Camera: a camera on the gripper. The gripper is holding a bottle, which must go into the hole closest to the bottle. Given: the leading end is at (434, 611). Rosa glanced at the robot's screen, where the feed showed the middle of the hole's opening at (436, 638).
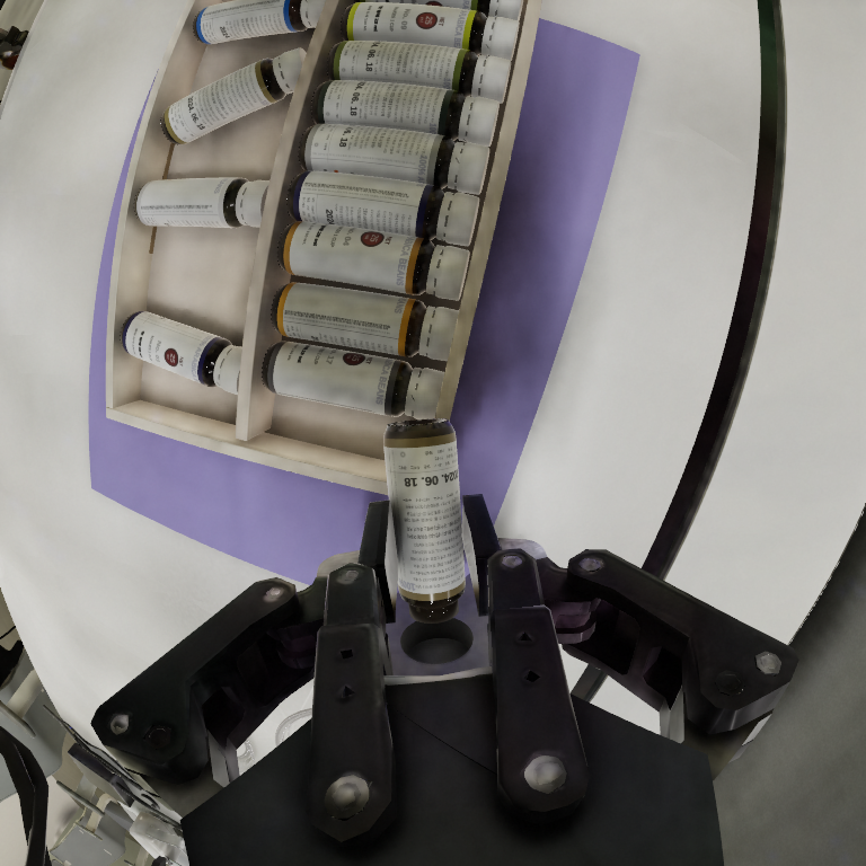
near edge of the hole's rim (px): (438, 664)
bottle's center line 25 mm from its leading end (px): (428, 549)
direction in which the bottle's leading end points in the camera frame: [0.08, 0.99, 0.11]
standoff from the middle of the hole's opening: 12.7 mm
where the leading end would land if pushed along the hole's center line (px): (436, 635)
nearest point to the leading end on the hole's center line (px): (434, 614)

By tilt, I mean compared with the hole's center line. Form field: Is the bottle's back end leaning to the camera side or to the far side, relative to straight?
The back end leans 9.5° to the far side.

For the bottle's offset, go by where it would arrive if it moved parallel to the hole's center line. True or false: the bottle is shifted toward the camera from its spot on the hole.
False

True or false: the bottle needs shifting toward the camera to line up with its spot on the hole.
True
